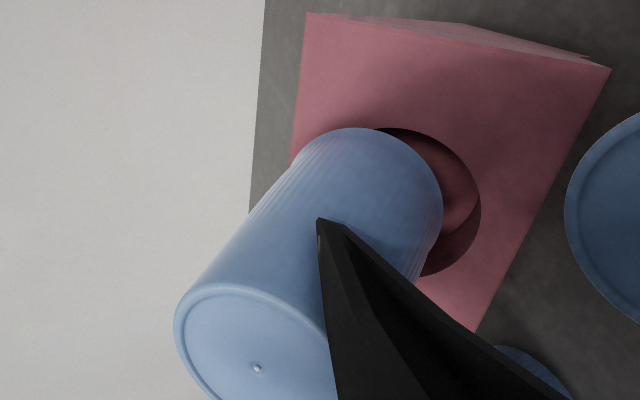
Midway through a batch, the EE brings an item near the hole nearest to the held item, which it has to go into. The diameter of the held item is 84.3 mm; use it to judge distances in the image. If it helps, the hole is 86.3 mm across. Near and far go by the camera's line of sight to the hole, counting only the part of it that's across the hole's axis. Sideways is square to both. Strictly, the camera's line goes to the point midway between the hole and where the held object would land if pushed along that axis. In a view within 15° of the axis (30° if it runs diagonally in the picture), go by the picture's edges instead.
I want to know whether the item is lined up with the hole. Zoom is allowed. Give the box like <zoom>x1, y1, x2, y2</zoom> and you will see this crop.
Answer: <zoom>130, 10, 520, 400</zoom>
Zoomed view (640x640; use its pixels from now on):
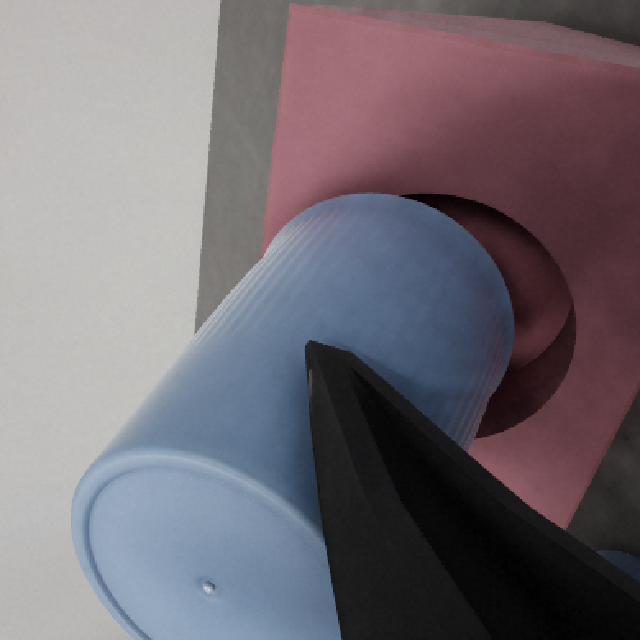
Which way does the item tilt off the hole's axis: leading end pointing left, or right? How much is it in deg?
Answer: 0°
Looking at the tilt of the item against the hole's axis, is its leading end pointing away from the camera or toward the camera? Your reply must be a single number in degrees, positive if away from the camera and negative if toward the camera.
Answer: 1
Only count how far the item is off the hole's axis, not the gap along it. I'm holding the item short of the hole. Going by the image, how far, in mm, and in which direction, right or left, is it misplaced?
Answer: 15.2 mm, left
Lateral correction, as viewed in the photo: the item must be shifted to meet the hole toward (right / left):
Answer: Right
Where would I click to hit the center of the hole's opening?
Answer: (427, 327)
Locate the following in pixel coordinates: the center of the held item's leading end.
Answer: (375, 322)
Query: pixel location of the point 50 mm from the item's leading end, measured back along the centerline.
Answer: (323, 406)
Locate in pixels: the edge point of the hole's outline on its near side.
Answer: (496, 209)
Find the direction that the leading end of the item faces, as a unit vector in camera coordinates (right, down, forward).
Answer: [0.35, -0.40, 0.85]
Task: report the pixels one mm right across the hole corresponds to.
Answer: 3.2
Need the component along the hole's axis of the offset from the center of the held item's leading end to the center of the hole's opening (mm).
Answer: 4.3 mm
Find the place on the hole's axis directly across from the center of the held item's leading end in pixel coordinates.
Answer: (425, 333)
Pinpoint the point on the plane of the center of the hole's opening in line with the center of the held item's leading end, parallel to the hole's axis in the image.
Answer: (379, 316)
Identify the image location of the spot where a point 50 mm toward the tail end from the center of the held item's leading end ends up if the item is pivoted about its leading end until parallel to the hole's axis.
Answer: (321, 407)
